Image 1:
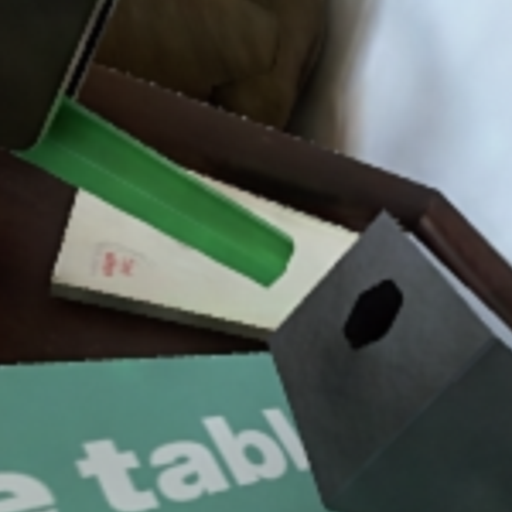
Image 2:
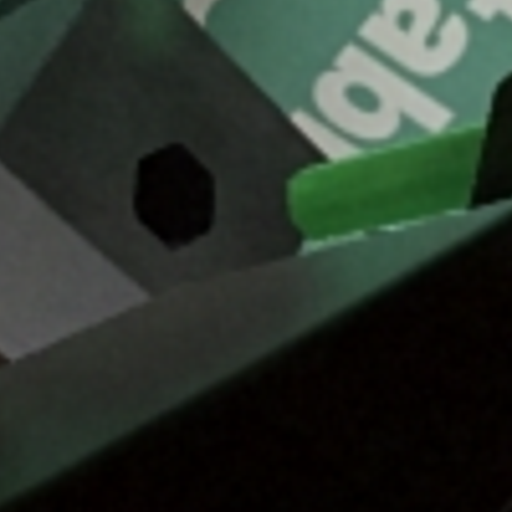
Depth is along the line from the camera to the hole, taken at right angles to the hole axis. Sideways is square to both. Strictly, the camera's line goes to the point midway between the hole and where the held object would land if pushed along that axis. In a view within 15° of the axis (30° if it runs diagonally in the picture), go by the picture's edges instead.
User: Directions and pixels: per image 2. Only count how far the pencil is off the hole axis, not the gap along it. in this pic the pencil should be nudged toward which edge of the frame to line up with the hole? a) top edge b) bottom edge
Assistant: a
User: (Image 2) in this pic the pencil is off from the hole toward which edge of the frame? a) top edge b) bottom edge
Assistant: b
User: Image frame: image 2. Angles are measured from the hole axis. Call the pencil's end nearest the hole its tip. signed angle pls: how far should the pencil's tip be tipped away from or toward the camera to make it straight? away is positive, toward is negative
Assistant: +9.2°
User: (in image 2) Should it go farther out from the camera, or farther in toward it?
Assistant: Farther in toward the camera, 9.8 mm.
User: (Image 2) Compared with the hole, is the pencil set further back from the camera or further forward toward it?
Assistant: Further back
